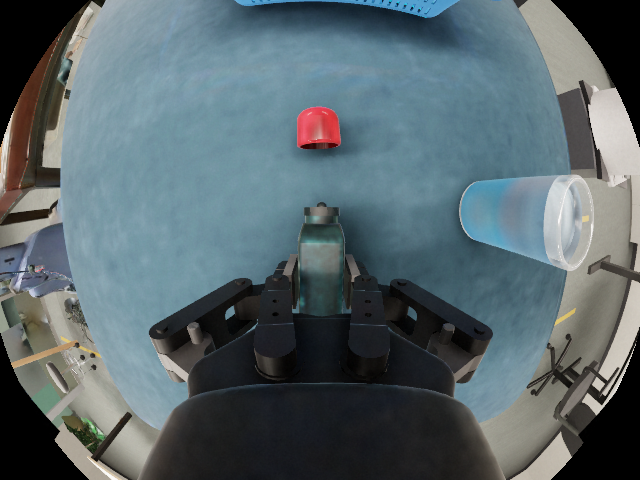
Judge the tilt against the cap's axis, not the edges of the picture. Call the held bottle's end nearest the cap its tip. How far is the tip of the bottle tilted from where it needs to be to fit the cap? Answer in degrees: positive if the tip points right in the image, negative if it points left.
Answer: +3°
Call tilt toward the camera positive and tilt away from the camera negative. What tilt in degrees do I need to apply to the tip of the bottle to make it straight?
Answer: +7°
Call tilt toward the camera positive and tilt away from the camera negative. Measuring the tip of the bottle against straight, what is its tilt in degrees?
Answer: -7°
